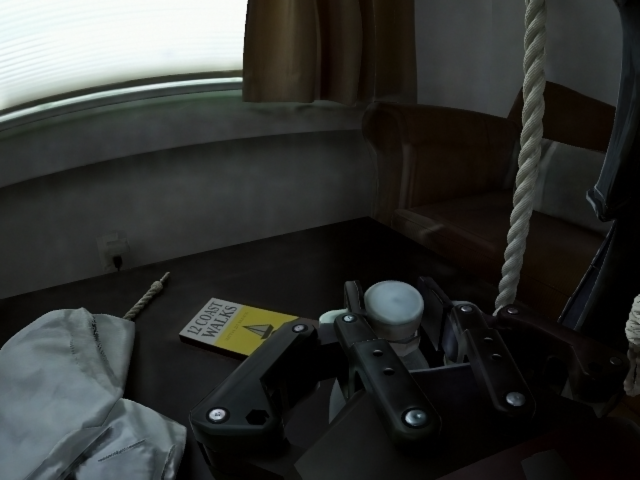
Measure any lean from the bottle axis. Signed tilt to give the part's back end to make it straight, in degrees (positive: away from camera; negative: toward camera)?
+12°

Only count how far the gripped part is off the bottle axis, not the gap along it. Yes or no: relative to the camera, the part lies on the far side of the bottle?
Yes

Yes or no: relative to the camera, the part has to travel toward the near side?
Yes

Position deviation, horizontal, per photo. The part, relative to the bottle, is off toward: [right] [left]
Left

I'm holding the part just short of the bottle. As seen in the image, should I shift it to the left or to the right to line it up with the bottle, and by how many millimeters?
To the right, 4 mm

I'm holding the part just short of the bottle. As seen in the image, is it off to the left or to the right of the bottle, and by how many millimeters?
To the left, 4 mm
